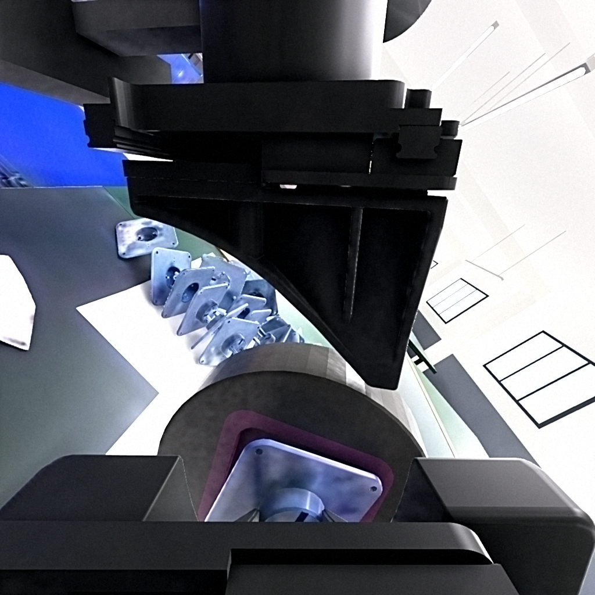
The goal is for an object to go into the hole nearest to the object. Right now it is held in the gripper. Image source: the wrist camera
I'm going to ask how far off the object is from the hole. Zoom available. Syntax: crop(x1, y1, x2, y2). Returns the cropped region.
crop(170, 315, 450, 595)
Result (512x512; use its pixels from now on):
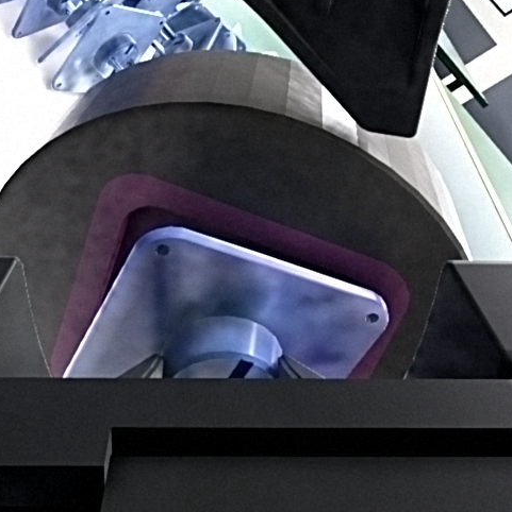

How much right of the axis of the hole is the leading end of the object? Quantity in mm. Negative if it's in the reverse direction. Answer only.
1.9

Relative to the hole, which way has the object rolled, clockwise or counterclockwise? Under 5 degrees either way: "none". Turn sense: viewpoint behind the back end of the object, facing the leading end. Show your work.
Across its leading end, its midline runs from [98, 309] to [334, 379]
Matched to the hole, that would run from [93, 322] to [341, 368]
So it's rolled about 8° clockwise
Final answer: clockwise

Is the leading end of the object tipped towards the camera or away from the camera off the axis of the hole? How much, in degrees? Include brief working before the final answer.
If it were straight, the object would be seen about 51° from end-on
It's seen about 55° from end-on
Its back end leans 55 - 51 = 4° away from the camera, so its leading end points towards the camera
Final answer: towards, 4 degrees

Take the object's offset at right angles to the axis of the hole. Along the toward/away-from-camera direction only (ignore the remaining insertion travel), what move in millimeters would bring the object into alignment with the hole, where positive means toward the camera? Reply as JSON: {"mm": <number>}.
{"mm": -8.8}

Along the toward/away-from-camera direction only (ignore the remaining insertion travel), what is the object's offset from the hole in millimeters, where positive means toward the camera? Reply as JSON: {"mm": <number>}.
{"mm": 8.8}

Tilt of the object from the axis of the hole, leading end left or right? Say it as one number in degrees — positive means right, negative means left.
-10

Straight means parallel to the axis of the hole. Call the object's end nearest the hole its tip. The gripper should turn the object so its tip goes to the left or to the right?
So the tip goes to the right.

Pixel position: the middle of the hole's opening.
[215, 336]

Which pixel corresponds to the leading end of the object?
[221, 346]

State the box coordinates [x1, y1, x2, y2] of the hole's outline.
[73, 195, 382, 461]

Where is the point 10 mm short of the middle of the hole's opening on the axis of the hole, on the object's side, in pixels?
[209, 371]

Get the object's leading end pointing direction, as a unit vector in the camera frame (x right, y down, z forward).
[-0.03, -0.36, 0.93]

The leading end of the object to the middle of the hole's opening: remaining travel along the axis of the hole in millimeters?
9.8 mm

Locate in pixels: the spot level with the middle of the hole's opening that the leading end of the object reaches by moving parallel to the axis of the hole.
[227, 312]

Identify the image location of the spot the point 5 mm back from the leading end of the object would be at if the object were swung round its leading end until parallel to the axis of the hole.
[218, 365]

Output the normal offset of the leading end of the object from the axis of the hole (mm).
9.0 mm
